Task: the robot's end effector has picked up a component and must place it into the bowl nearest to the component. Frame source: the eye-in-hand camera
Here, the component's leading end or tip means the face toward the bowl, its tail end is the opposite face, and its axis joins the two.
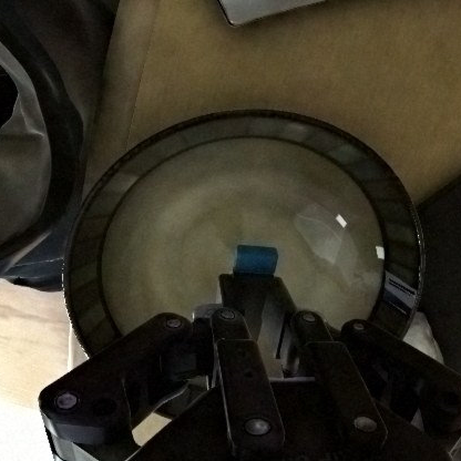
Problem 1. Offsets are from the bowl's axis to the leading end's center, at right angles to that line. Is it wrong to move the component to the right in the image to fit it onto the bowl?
No
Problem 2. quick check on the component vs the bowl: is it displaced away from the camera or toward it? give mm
toward the camera, 8.5 mm
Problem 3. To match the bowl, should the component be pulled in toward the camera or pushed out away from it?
Pushed out
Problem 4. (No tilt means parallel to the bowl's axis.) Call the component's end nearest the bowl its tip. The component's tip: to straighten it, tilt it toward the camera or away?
Away, by 9°.
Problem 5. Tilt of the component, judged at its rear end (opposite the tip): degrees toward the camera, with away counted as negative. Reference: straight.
-9°
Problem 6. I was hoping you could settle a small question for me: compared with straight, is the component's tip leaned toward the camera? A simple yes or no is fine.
Yes
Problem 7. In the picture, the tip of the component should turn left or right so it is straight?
left
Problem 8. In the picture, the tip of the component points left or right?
right
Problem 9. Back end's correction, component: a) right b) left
a
